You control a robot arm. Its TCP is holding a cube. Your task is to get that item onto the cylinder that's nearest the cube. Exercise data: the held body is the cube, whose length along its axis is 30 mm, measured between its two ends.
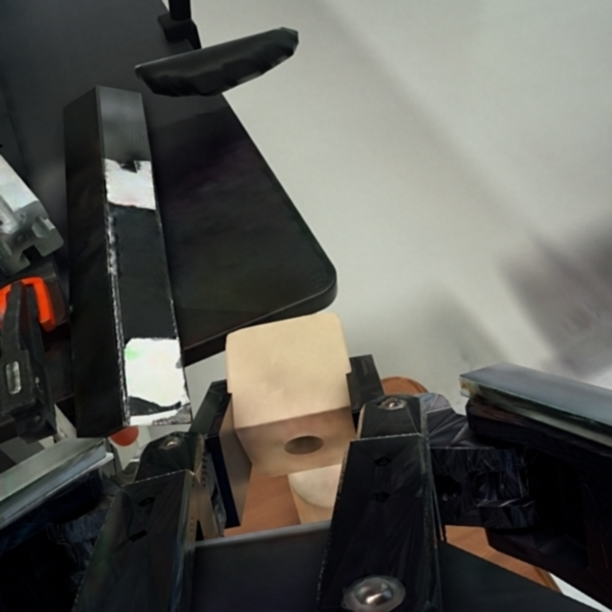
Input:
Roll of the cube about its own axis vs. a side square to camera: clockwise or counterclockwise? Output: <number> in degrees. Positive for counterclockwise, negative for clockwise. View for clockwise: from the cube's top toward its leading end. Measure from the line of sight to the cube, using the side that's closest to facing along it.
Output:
-10
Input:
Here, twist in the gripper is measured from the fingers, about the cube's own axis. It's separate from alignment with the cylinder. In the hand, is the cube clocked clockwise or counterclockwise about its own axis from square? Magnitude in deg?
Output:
Counterclockwise, 1°
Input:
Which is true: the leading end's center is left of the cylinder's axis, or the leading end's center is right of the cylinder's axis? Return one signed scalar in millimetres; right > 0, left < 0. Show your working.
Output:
Leading end at [306, 422], cylinder at [329, 463]
Gap along the axis ≈ 41.0 mm
Pushed straight on, it lands at [317, 479]
Its miss has a component of 14.1 px left
Scale that way ≈ 3.03 px/mm
Offset = 14.1 / 3.03 = 4.7 mm
Answer: -4.7
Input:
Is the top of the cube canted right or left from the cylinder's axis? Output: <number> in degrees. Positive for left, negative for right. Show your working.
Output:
Leading end at [306, 422]
20 mm back along its center line: [294, 386]
If it were straight, that would be at [299, 386]
The difference has a component of 5.6 px left
At about 4.0 px/mm, that's 5.6 / 4.0 = 1.4 mm
Its top leans asin(1.4 / 20) = 4° that way, so its leading end points right
Answer: +4
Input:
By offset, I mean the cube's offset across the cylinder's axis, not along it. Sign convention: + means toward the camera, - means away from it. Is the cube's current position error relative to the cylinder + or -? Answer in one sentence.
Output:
The error is +.
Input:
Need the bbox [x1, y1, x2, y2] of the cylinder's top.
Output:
[285, 424, 372, 506]
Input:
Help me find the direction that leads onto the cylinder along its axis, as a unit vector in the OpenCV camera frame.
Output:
[0.09, 0.60, 0.80]
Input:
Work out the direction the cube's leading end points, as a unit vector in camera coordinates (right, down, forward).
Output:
[0.16, 0.60, 0.78]
